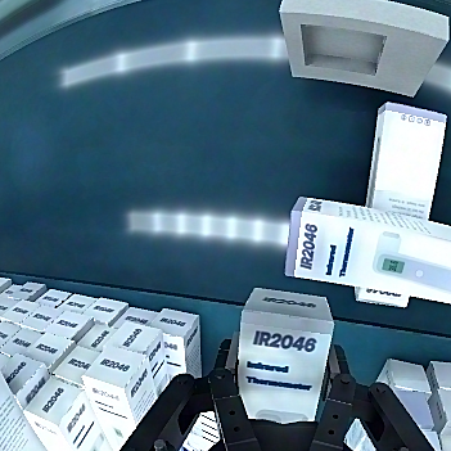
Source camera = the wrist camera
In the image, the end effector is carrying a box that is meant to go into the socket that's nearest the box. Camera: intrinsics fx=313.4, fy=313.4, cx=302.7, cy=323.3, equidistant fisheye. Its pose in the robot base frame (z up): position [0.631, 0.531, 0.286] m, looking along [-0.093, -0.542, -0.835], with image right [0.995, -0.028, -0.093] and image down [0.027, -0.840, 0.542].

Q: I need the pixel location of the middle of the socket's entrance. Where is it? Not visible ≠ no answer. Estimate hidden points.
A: (341, 51)

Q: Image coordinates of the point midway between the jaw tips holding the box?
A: (282, 349)

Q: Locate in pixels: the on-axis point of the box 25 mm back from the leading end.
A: (283, 342)

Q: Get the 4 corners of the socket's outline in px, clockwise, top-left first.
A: (300, 24), (387, 36), (374, 75), (305, 65)

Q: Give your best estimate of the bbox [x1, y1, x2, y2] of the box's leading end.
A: [241, 287, 334, 322]

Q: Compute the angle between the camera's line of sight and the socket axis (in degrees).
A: 53

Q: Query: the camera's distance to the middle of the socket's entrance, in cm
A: 22.0 cm

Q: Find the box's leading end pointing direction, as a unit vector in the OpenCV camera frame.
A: [0.15, -0.93, -0.34]

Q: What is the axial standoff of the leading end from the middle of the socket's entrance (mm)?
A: 163

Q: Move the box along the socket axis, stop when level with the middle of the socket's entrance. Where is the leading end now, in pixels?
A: (332, 49)

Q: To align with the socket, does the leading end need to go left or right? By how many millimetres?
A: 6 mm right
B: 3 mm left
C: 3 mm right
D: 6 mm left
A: A

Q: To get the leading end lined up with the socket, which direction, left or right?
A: right

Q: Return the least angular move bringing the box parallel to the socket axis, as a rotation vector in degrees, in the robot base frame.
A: [-6, 1, 0]

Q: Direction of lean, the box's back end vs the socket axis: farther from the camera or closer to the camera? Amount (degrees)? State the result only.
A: 6° farther

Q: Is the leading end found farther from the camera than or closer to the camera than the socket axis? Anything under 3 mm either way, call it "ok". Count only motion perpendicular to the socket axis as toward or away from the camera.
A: ok

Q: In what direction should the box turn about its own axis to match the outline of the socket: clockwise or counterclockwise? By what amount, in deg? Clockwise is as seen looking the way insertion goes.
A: 5° counterclockwise

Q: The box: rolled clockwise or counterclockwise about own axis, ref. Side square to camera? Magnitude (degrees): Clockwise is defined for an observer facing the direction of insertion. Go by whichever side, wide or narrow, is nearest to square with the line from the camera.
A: 1° clockwise

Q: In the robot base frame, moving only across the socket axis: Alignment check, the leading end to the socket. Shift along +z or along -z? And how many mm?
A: 1 mm -z

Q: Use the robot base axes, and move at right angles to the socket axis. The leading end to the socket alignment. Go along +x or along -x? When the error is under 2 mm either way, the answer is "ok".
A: +x
